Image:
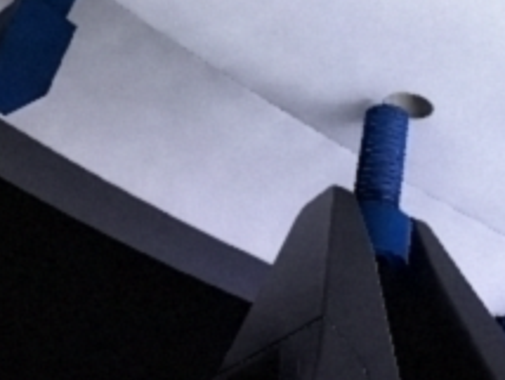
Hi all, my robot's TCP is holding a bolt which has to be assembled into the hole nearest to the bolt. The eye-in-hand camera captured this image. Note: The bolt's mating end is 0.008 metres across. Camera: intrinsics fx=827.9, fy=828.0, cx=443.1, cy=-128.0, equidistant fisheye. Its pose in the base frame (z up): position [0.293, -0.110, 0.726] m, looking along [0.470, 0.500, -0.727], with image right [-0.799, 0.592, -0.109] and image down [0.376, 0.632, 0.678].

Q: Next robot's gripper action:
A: Swing the bolt's back end 2 degrees left, pivoting on its leading end. Shift the bolt 0.34 cm right and 0.31 cm to the near side. Then slide it straight in.

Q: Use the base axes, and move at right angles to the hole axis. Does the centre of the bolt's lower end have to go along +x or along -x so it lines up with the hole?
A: -x

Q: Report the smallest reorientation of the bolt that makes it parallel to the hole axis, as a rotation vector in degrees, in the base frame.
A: [1, 2, 0]

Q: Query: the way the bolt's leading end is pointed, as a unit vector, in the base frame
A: [0.04, -0.01, -1.00]
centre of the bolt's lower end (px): [387, 115]
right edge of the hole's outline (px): [432, 110]
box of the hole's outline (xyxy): [382, 93, 432, 119]
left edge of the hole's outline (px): [382, 102]
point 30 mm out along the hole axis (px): [382, 262]
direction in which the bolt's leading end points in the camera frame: [0.07, -0.67, 0.74]

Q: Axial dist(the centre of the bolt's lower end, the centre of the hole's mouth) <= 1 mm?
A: yes
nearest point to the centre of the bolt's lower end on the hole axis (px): [407, 110]
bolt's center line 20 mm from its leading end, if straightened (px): [369, 215]
